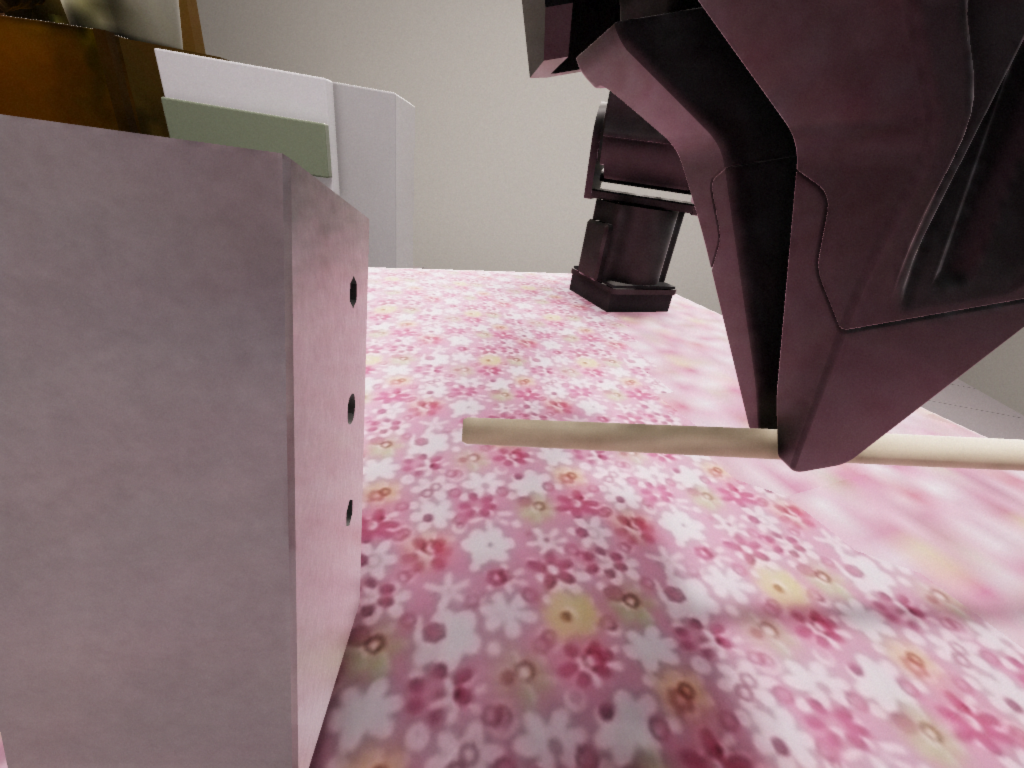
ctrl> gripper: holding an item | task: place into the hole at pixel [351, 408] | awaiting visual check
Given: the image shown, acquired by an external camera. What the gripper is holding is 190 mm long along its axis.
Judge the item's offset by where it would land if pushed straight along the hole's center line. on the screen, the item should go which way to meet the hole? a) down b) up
b
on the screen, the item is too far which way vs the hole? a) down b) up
a
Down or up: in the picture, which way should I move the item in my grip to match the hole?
up
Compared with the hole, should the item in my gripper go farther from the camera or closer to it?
It should go farther from the camera.
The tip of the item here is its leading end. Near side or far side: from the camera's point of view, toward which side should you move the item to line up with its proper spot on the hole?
Far side
